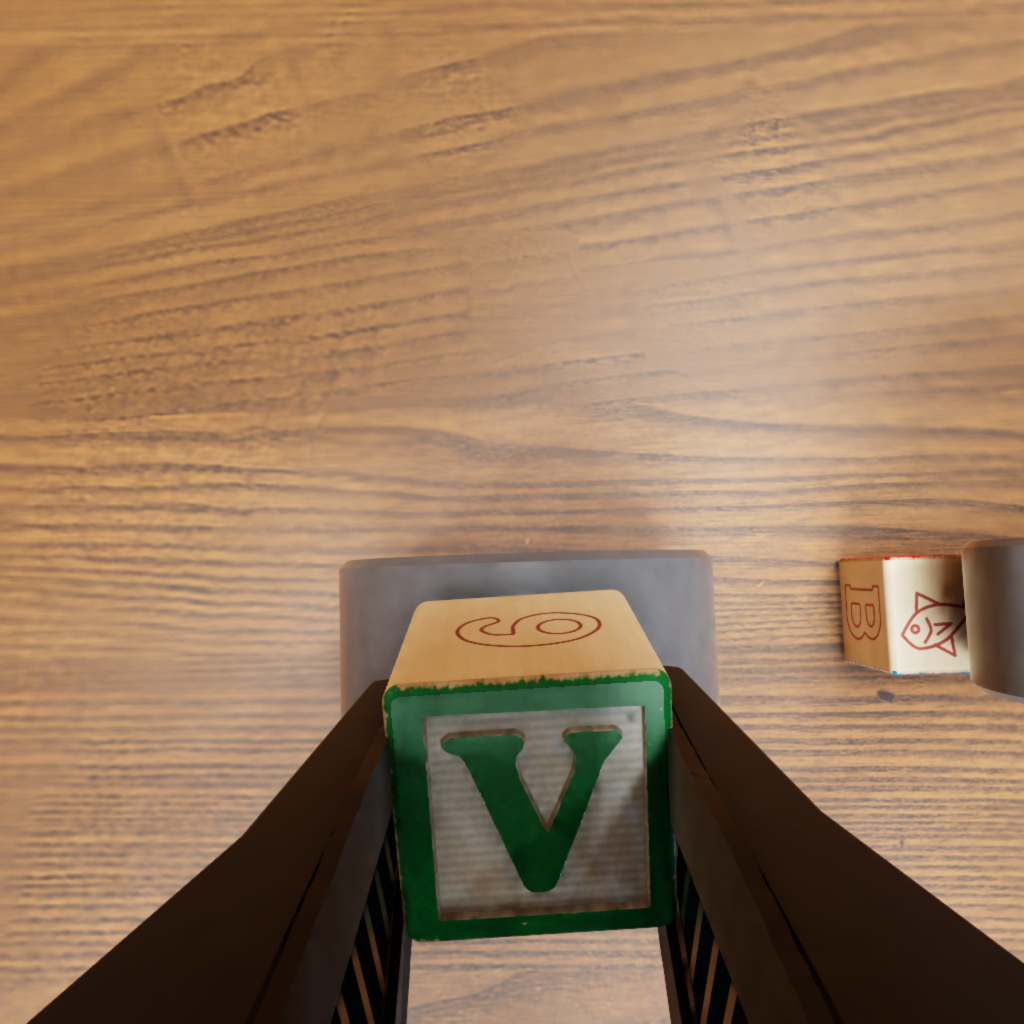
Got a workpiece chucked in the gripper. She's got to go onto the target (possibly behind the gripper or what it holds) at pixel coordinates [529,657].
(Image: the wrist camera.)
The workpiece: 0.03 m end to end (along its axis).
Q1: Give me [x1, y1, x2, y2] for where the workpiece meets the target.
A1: [310, 520, 750, 960]
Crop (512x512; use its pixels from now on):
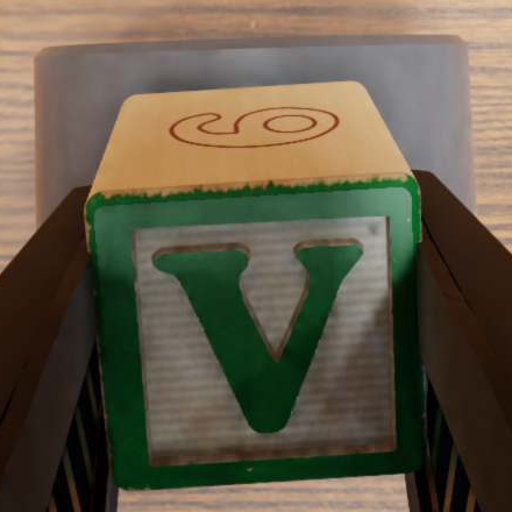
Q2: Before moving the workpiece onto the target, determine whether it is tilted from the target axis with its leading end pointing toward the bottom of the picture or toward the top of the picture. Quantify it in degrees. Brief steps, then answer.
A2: Leading end at [250, 201]
30 mm back along its center line: [261, 341]
If it were straight, that would be at [253, 256]
The difference has a component of 88.7 px toward the bottom of the picture
At about 11.59 px/mm, that's 88.7 / 11.59 = 7.7 mm
Its back end leans asin(7.7 / 30) = 15° that way, so its leading end points toward the top of the picture
Answer: up, 15°
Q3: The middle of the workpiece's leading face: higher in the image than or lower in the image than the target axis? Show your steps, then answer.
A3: Leading end at [250, 201], target at [255, 159]
Gap along the axis ≈ 10.9 mm
Pushed straight on, it lands at [250, 188]
Its miss has a component of 28.4 px toward the bottom of the picture
Scale that way ≈ 7.5 px/mm
Offset = 28.4 / 7.5 = 3.8 mm
Answer: lower
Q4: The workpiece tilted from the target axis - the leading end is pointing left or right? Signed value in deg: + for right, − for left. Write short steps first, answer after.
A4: Leading end at [250, 201]
30 mm back along its center line: [261, 341]
If it were straight, that would be at [253, 256]
The difference has a component of 7.5 px right
At about 11.31 px/mm, that's 7.5 / 11.31 = 0.7 mm
Its back end leans asin(0.7 / 30) = 1° that way, so its leading end points left
Answer: -1
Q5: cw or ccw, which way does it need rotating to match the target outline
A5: cw
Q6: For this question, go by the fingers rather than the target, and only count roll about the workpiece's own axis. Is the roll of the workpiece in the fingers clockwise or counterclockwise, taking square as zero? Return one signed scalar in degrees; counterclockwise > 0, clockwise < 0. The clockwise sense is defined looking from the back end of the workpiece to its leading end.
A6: 1
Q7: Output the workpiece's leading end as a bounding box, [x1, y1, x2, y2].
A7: [120, 77, 374, 318]
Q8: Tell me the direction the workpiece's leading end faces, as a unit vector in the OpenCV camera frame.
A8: [-0.01, -0.18, 0.98]
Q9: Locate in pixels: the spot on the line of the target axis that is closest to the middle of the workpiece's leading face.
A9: [256, 169]
